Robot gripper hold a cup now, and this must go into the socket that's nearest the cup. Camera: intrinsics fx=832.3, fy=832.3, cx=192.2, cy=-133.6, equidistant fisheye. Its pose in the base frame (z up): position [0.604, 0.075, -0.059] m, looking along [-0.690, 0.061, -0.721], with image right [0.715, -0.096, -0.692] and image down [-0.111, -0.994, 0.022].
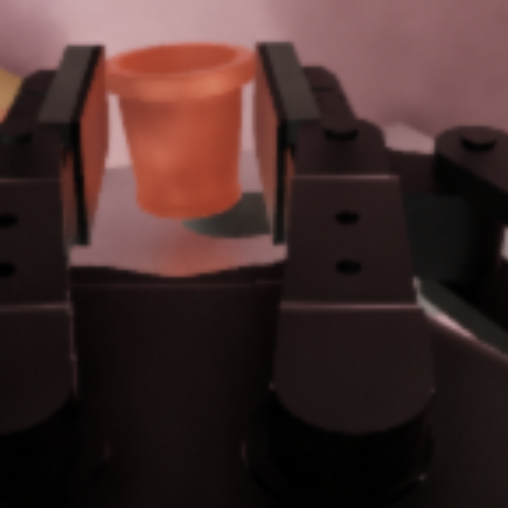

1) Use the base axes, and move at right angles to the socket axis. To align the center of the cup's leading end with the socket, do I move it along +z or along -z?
-z
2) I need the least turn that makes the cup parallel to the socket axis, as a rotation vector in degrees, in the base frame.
[-2, 0, 3]
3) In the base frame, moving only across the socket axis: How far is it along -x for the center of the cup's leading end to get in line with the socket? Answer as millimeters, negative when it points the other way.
-4.5
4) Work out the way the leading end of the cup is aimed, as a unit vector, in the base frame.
[-0.06, -1.00, -0.03]
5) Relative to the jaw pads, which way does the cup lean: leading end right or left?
Right
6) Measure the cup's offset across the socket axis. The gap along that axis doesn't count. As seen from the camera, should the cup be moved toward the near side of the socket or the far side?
far
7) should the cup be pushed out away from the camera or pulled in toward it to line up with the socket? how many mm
pushed out away from the camera, 5.2 mm
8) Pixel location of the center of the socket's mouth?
[245, 213]
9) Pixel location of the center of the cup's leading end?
[188, 198]
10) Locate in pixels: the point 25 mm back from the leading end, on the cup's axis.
[179, 80]
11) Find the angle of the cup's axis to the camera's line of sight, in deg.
67°
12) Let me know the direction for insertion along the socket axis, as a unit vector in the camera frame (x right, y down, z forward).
[0.09, 0.99, -0.06]
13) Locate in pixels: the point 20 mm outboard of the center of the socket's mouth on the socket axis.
[238, 122]
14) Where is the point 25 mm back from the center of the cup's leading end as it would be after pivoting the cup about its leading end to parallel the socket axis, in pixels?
[177, 79]
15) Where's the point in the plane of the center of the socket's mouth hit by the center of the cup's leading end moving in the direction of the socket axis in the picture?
[191, 227]
